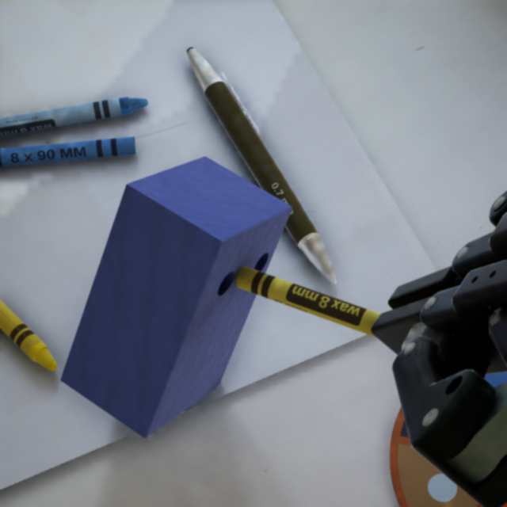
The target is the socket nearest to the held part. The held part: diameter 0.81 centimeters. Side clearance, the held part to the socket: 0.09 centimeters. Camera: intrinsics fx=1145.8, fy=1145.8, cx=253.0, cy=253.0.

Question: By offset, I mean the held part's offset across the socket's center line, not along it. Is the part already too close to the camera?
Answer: No
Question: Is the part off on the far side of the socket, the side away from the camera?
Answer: Yes
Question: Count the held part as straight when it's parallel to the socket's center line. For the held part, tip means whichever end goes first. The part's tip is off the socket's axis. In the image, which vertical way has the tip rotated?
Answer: Down
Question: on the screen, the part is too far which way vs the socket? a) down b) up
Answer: b
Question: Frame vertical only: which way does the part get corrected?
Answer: Toward the bottom
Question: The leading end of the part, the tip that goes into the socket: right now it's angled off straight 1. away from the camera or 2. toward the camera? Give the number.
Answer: 1
